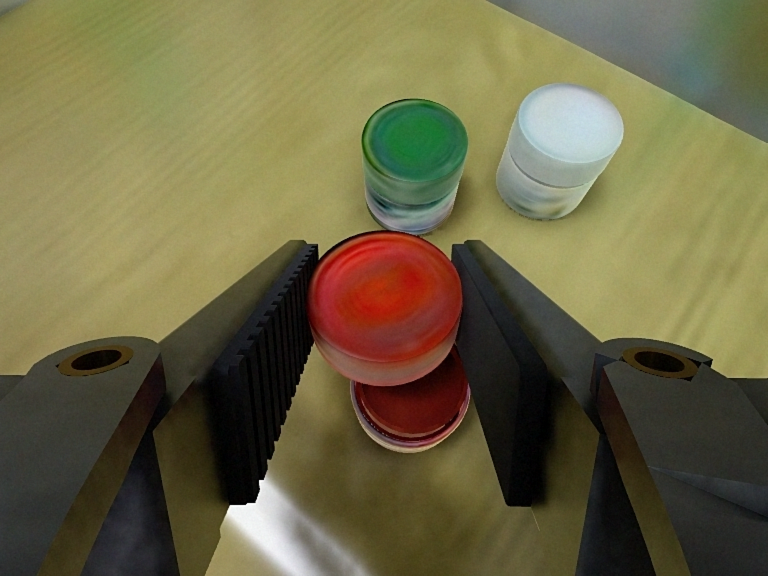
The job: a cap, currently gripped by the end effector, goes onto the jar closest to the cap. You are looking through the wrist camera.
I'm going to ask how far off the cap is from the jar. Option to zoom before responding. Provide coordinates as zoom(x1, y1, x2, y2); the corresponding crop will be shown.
zoom(190, 130, 500, 440)
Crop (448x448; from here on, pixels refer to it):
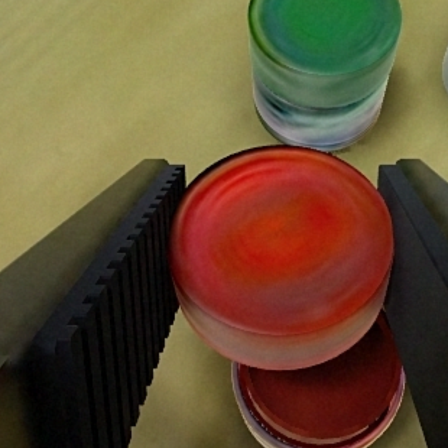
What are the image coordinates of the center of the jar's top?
x=321, y=355
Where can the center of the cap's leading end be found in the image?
x=281, y=270
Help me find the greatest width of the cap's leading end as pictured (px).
212 px
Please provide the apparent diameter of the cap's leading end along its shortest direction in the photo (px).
184 px
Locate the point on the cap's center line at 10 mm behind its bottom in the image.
x=280, y=236
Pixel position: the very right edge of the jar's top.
x=402, y=364
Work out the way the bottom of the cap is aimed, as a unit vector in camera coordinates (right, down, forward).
[0.01, 0.55, 0.83]
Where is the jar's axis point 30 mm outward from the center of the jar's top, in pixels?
x=334, y=305
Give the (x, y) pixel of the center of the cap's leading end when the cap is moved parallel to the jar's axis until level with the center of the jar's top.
x=280, y=299
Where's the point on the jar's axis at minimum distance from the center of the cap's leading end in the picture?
x=327, y=333
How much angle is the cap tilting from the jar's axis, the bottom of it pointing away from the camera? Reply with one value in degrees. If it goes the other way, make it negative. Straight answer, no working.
-10
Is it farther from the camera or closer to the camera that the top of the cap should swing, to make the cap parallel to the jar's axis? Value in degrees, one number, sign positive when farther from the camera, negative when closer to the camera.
-10
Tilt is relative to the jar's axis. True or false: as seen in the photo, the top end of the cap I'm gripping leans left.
True
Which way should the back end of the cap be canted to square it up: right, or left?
It should be canted right.
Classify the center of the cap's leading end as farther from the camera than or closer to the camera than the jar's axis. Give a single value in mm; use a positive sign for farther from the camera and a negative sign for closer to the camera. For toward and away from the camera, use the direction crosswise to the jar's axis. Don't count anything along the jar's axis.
9.3
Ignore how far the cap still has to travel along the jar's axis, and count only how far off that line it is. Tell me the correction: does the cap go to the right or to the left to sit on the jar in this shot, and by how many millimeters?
To the right, 8.2 millimeters
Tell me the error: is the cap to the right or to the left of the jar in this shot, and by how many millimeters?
To the left, 8.2 millimeters
